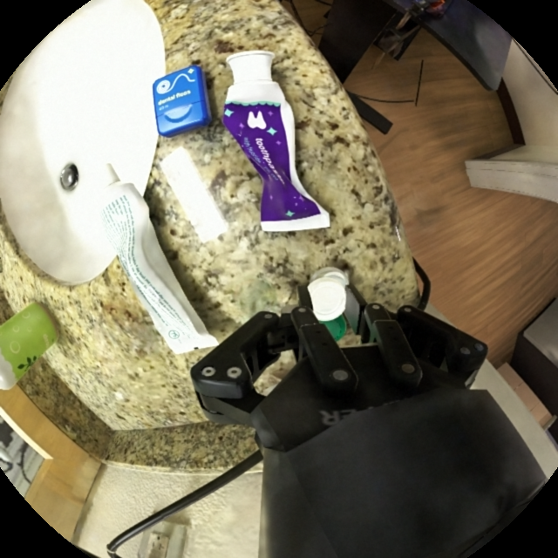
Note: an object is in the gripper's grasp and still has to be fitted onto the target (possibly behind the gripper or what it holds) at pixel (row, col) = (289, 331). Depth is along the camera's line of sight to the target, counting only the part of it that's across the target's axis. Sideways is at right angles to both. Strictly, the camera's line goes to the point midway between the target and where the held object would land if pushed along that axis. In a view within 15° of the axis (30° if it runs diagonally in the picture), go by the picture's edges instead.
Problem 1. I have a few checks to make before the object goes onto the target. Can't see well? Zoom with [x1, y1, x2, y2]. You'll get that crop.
[270, 250, 370, 350]
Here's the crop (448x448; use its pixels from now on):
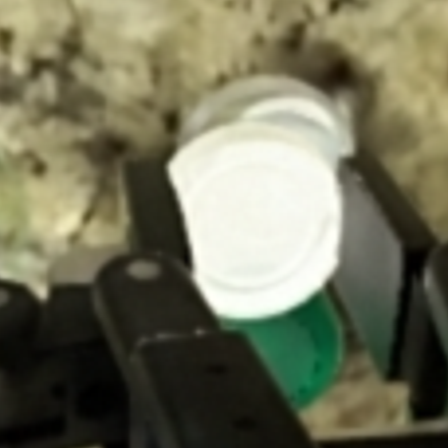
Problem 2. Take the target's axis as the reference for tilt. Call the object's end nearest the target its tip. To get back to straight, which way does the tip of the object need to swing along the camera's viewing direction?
Toward the camera
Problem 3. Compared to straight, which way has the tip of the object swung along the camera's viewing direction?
Away from the camera
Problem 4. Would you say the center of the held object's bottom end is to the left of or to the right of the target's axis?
left
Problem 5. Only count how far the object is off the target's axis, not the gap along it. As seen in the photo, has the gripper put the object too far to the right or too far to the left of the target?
It has put it too far to the left.
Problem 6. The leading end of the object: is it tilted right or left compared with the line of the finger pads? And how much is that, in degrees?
0°
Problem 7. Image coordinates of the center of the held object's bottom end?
(246, 214)
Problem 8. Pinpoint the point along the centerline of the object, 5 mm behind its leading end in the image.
(251, 226)
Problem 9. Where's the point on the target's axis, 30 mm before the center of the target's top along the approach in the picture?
(314, 264)
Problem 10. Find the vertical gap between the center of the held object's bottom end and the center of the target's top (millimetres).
7.8 mm
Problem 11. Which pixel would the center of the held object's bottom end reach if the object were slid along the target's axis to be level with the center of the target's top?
(238, 193)
